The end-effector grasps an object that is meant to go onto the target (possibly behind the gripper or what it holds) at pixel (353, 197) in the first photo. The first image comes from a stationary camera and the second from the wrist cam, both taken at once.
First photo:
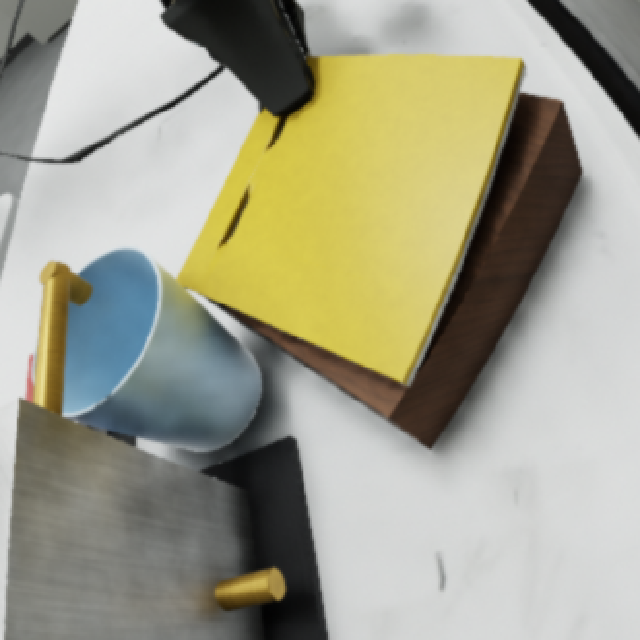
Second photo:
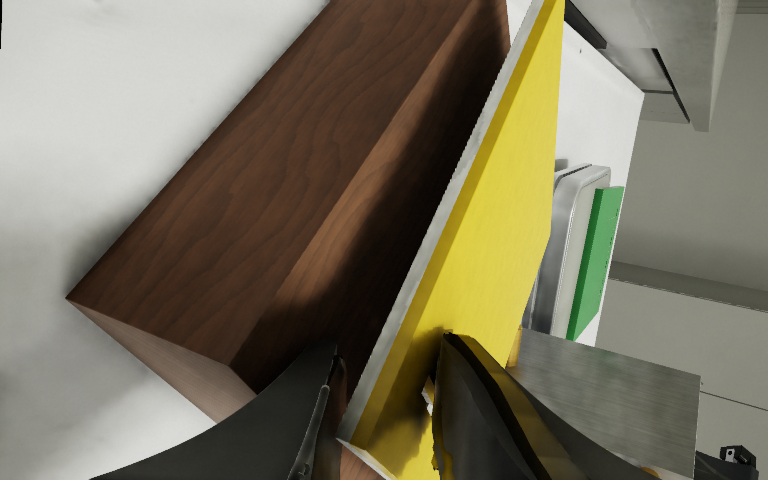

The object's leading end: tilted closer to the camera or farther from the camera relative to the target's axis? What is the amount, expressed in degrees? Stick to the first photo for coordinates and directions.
Farther, 3°
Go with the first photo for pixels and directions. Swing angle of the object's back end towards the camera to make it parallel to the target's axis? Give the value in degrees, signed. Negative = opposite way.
-3
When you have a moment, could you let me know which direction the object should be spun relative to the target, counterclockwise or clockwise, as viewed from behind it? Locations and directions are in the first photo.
Clockwise
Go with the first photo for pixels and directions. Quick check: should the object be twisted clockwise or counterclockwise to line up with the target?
clockwise
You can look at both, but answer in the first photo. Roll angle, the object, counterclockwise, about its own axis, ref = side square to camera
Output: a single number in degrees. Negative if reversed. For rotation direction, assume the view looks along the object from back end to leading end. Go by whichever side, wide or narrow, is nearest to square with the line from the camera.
26
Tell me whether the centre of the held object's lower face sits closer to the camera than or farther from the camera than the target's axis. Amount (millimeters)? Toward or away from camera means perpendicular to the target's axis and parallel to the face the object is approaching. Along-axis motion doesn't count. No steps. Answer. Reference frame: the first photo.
Closer, 0.8 mm
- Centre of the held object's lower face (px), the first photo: x=342, y=187
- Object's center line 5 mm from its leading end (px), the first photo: x=336, y=180
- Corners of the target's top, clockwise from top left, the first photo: x=322, y=65, x=564, y=100, x=388, y=418, x=176, y=278
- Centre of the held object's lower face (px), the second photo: x=480, y=288
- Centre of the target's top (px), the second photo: x=451, y=280
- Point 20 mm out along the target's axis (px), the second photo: x=516, y=296
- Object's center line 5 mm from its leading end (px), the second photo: x=496, y=293
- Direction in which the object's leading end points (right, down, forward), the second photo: [-0.89, -0.24, 0.38]
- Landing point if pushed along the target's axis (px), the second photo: x=452, y=281
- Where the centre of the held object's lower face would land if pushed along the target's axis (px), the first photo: x=352, y=200
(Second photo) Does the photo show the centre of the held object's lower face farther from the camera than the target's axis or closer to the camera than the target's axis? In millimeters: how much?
Farther, 1.2 mm
